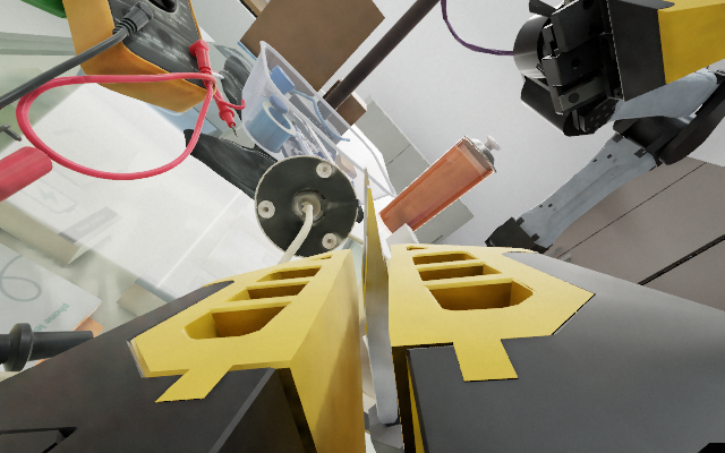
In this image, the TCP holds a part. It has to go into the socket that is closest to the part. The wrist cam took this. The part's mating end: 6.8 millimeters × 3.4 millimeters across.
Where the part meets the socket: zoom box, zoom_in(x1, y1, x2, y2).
zoom_in(330, 320, 450, 440)
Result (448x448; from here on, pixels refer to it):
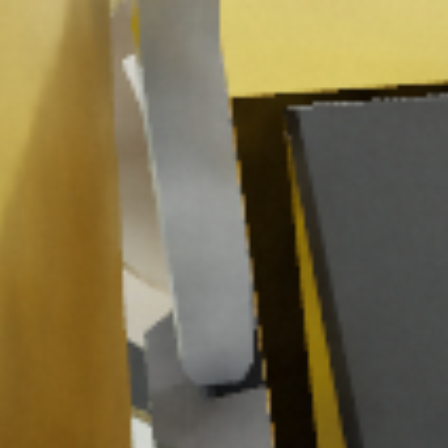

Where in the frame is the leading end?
x=217, y=367

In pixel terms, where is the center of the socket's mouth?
x=242, y=361

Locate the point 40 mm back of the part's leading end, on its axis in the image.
x=187, y=51

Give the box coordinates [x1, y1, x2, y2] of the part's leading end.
[184, 348, 250, 386]

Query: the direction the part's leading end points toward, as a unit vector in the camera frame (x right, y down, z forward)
[0.09, 0.87, 0.48]

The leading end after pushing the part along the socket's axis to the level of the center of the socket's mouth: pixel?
x=222, y=381

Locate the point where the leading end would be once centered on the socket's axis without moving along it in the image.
x=237, y=346

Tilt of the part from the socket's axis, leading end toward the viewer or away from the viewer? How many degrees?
away, 7°

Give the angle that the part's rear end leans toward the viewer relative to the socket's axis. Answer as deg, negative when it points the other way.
7

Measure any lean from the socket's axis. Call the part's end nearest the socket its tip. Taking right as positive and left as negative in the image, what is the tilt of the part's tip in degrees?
-9°

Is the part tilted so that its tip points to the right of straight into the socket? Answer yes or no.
no

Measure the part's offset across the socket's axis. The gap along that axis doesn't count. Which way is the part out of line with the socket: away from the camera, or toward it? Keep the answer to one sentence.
It is out of line toward the camera.

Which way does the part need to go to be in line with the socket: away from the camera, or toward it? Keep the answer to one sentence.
It needs to go away from the camera.
